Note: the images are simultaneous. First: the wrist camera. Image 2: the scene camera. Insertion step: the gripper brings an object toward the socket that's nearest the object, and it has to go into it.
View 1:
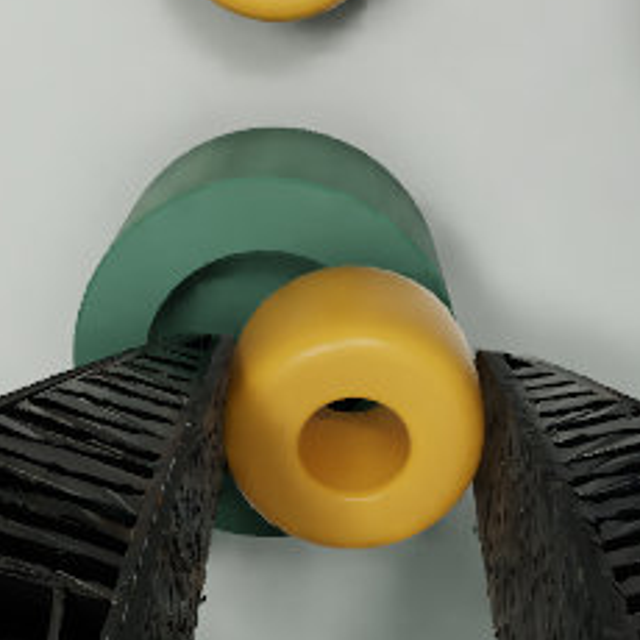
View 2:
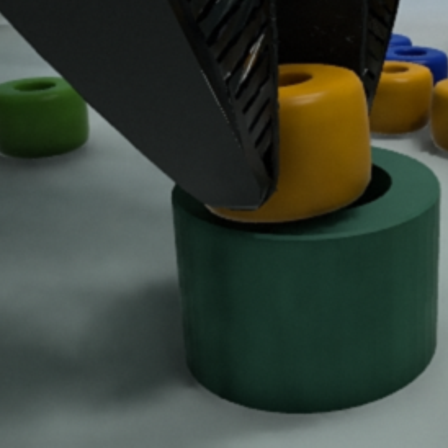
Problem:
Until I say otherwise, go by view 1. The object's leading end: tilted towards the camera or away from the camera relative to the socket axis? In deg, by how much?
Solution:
5° towards
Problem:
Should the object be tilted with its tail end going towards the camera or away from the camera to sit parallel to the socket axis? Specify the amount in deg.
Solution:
5° towards
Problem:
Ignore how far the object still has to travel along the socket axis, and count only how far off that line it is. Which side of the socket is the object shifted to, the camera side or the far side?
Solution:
The camera side, 1.2 mm.
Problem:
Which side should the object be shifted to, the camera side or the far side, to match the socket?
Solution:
The far side, 1.2 mm.
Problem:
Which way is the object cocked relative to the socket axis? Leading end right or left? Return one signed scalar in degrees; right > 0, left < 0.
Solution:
0
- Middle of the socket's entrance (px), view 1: [266, 368]
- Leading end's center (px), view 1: [351, 367]
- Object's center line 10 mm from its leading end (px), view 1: [352, 407]
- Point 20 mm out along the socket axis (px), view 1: [257, 440]
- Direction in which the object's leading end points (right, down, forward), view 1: [-0.01, -0.44, 0.90]
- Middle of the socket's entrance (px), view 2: [308, 181]
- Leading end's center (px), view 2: [287, 195]
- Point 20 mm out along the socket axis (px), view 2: [305, 68]
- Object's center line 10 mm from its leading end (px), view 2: [280, 135]
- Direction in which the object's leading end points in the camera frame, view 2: [0.07, 0.95, 0.30]
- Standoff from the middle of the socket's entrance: 1.3 mm
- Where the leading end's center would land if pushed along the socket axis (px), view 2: [288, 202]
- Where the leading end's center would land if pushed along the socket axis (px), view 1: [351, 363]
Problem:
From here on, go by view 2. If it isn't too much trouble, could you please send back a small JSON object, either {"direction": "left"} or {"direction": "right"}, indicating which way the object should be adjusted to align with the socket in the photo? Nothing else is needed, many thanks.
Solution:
{"direction": "right"}
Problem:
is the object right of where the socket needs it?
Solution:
no
